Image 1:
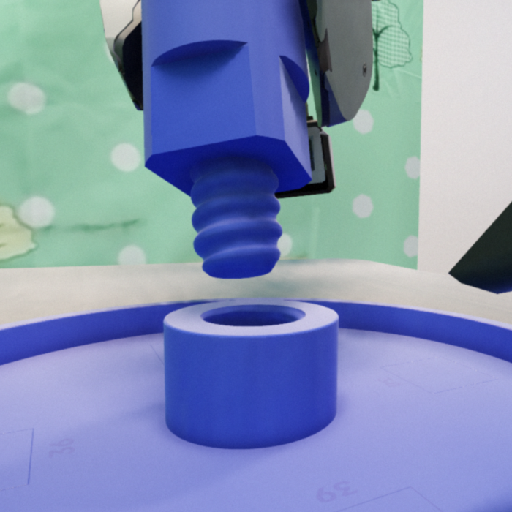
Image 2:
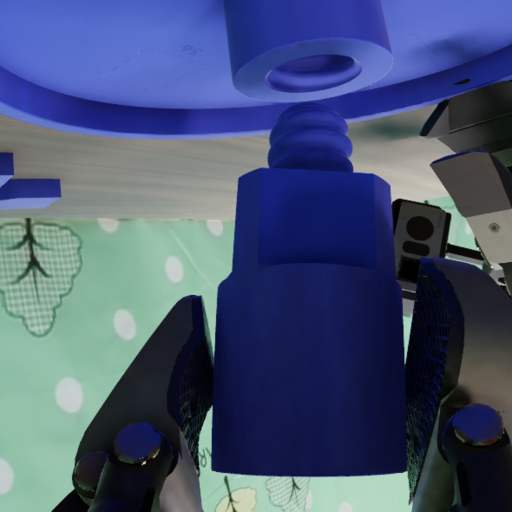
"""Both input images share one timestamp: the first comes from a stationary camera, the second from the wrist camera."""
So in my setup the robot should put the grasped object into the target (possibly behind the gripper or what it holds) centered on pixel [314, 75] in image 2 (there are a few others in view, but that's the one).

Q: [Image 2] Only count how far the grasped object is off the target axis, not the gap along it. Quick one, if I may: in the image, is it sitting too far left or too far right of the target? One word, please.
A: left
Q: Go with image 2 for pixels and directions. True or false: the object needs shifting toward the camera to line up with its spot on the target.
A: True
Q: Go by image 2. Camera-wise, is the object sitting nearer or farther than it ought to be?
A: farther
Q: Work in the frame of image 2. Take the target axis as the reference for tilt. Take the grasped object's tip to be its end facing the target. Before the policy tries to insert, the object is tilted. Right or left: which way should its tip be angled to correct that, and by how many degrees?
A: Left, 7.1 degrees
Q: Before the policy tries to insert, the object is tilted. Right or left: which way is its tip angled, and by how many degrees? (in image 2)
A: Right, 7.1 degrees
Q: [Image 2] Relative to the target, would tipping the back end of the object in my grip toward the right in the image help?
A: Yes
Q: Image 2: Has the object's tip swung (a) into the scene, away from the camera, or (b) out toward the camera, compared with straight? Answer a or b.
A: a
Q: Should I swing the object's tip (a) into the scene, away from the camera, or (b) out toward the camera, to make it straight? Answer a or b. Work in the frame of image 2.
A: b
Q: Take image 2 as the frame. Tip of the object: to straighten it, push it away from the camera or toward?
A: Toward
